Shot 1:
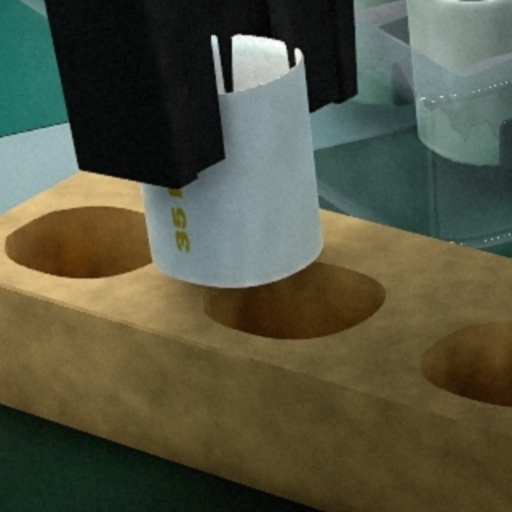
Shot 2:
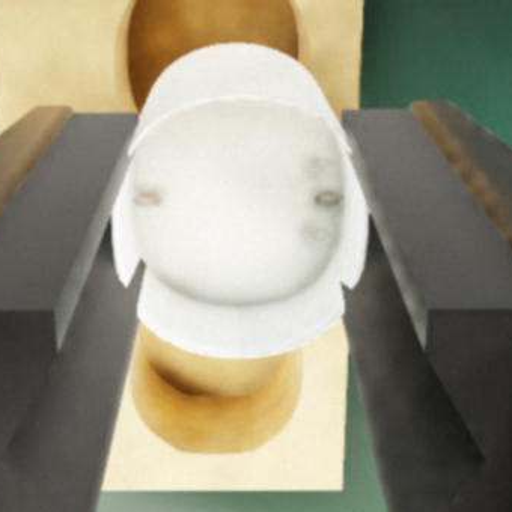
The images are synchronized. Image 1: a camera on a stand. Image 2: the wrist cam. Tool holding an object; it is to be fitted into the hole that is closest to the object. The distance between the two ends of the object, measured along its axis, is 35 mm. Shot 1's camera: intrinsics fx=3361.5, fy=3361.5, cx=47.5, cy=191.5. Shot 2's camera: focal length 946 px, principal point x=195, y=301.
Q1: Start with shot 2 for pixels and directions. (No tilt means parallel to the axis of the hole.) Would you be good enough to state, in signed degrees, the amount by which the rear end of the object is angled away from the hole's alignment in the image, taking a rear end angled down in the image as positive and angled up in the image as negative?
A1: +3°

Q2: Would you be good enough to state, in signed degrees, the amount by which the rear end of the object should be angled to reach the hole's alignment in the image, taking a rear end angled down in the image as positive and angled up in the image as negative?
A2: -3°

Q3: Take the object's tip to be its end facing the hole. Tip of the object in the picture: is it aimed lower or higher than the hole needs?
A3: higher

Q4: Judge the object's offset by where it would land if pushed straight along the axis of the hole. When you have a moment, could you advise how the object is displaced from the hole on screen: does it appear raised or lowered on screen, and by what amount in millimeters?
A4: Lowered, 9.0 mm

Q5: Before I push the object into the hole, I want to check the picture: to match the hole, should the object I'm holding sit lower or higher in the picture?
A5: higher

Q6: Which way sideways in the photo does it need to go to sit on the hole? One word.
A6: left
